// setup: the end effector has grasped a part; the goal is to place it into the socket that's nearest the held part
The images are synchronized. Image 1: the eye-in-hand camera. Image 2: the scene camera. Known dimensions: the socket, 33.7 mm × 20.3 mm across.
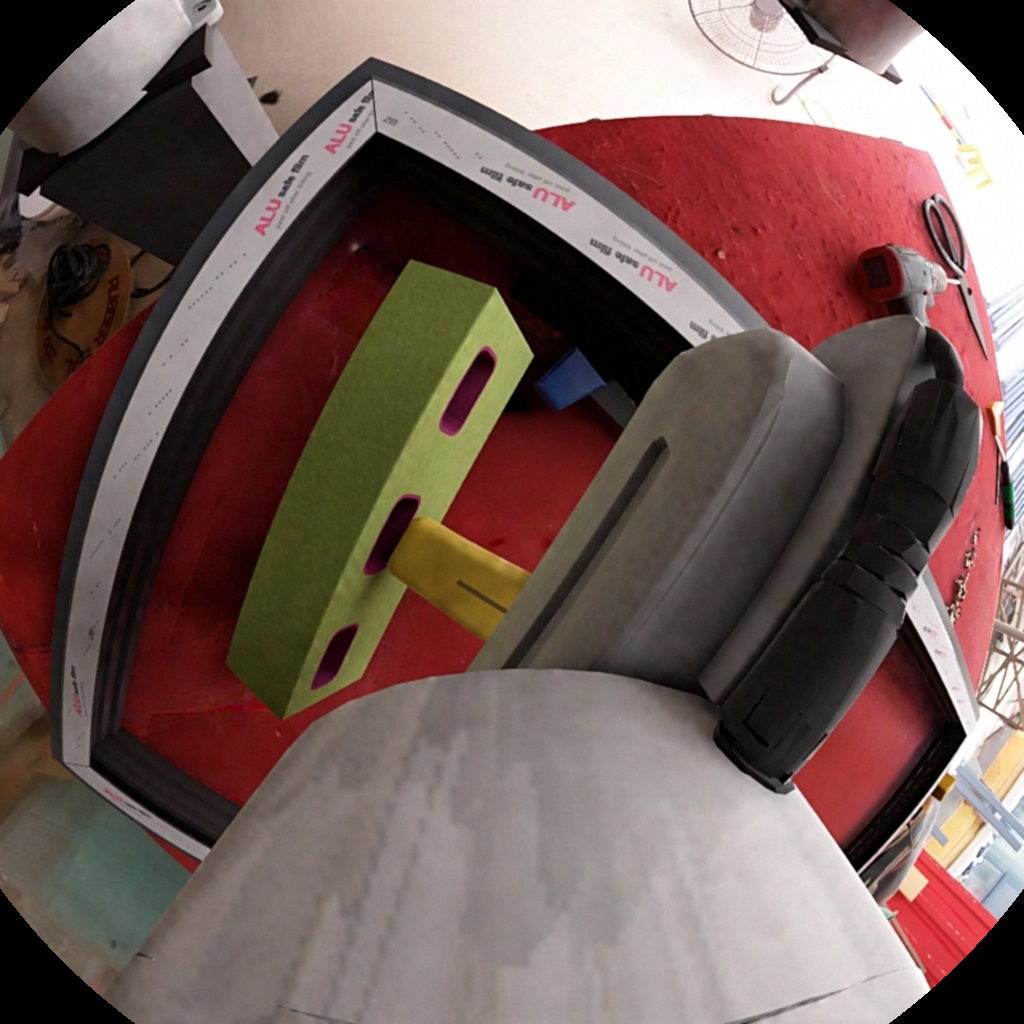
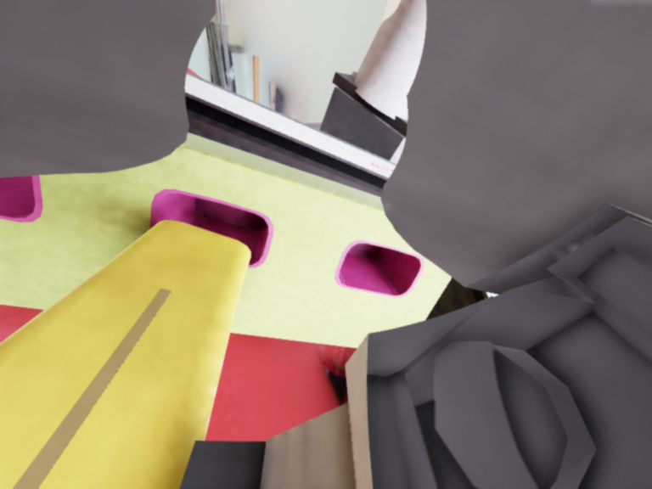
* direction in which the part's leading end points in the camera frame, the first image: [-0.85, -0.53, 0.02]
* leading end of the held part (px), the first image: [402, 540]
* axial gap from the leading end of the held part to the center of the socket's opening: 4.0 mm
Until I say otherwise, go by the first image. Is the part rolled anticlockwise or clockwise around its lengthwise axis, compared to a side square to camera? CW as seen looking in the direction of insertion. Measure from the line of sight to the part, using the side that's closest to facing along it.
anticlockwise
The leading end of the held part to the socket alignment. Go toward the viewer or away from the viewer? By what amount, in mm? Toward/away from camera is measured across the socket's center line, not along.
2.6 mm toward
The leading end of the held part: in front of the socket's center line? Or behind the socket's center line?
behind
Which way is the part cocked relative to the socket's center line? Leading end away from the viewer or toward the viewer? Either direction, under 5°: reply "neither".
toward
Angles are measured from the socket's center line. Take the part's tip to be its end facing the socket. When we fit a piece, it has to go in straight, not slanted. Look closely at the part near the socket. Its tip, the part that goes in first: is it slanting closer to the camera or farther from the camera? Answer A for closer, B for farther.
A
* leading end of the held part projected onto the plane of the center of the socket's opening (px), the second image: [212, 238]
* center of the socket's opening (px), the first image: [392, 535]
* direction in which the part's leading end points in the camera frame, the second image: [-0.05, -0.57, 0.82]
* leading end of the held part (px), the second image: [208, 243]
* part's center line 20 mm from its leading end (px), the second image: [178, 289]
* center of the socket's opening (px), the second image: [214, 231]
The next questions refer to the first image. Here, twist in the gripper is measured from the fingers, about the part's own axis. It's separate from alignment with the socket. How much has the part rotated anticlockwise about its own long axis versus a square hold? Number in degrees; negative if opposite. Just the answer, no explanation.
-8
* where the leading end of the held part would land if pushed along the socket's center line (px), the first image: [395, 535]
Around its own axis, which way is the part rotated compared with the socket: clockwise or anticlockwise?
clockwise
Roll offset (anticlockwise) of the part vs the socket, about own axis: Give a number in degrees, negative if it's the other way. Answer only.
-6
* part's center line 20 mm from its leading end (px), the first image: [444, 568]
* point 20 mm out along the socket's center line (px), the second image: [192, 260]
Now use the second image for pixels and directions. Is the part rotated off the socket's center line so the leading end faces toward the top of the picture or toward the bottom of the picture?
up
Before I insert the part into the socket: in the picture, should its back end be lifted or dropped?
Lifted
